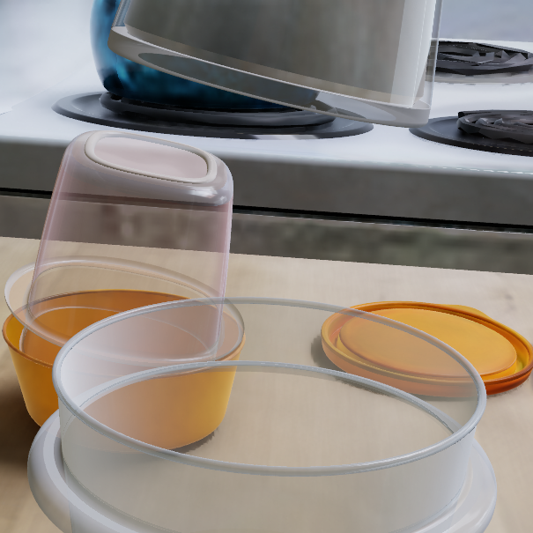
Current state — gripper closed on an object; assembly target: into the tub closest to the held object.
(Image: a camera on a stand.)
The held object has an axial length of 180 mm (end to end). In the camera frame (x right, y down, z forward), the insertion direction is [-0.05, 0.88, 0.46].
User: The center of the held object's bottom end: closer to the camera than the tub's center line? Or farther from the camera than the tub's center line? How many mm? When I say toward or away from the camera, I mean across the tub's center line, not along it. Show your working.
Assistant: Lower end at (268, 85), tub at (269, 369)
Gap along the axis ≈ 51.9 mm
Pushed straight in, it lands at (252, 340)
Its miss has a component of 27.8 px farther from the camera
Scale that way ≈ 1.85 px/mm
Offset = 27.8 / 1.85 = 15.0 mm
Answer: farther, 15.0 mm
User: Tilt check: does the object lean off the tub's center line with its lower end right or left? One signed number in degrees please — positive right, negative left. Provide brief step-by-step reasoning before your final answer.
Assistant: Lower end at (268, 85)
10 mm back along its center line: (280, 31)
If it were straight, that would be at (271, 29)
The difference has a component of 9.1 px right
At about 5.36 px/mm, that's 9.1 / 5.36 = 1.7 mm
Its upper end leans asin(1.7 / 10) = 10° that way, so its lower end points left
Answer: -10
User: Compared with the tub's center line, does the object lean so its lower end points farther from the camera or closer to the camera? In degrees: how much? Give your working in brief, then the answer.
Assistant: If it were straight, the object would be seen about 81° from end-on
It's seen about 85° from end-on
Its upper end leans 85 - 81 = 4° farther from the camera, so its lower end points closer to the camera
Answer: closer, 4°
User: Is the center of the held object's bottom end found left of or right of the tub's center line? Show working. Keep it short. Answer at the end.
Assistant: Lower end at (268, 85), tub at (269, 369)
Gap along the axis ≈ 51.9 mm
Pushed straight in, it lands at (252, 340)
Its miss has a component of 19.1 px left
Scale that way ≈ 4.83 px/mm
Offset = 19.1 / 4.83 = 4.0 mm
Answer: left
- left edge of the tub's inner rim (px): (62, 355)
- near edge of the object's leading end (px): (267, 102)
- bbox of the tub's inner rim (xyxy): [60, 298, 478, 466]
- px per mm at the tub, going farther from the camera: 2.0
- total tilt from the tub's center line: 11°
